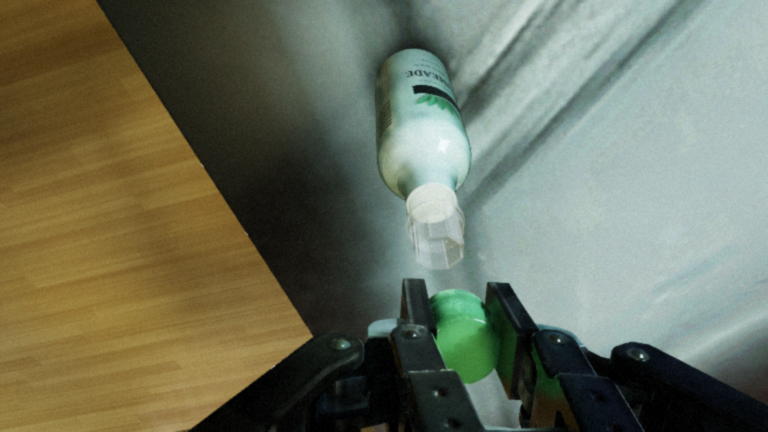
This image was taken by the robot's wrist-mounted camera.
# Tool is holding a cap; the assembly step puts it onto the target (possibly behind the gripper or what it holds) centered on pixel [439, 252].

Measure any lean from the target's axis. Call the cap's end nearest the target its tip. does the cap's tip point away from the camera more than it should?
yes
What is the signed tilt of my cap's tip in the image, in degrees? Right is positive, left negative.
-5°
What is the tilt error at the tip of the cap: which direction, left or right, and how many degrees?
Left, 5°
